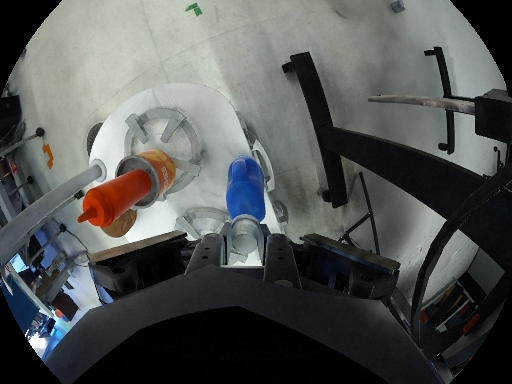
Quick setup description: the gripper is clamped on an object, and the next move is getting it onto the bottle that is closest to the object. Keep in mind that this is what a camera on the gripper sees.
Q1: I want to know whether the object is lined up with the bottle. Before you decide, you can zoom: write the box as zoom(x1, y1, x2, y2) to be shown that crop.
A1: zoom(190, 170, 290, 270)
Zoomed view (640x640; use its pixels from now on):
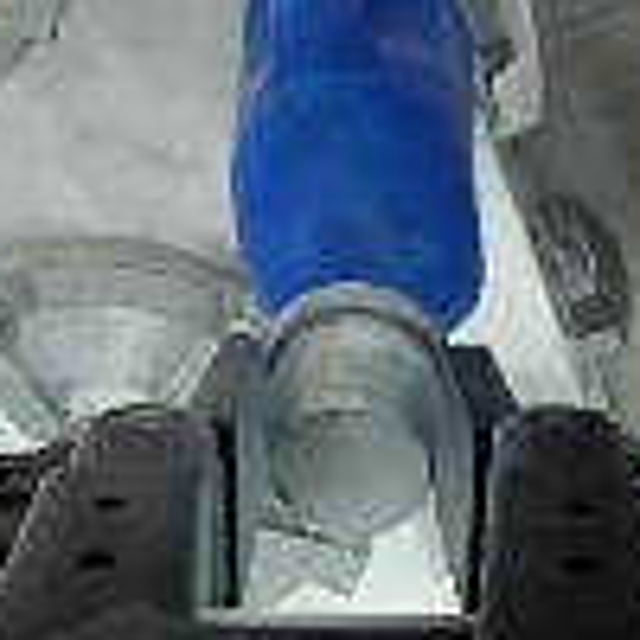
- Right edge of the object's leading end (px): [451, 367]
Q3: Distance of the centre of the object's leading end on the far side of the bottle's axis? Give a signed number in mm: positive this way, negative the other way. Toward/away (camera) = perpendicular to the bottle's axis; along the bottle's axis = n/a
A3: 0.2
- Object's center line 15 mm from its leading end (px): [352, 431]
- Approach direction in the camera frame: [-0.05, -0.41, 0.91]
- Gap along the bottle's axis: 23.4 mm
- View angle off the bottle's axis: 30°
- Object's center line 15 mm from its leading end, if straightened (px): [354, 436]
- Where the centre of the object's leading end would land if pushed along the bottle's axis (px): [354, 277]
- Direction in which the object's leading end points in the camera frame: [-0.03, -0.35, 0.93]
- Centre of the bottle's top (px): [355, 276]
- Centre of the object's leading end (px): [354, 367]
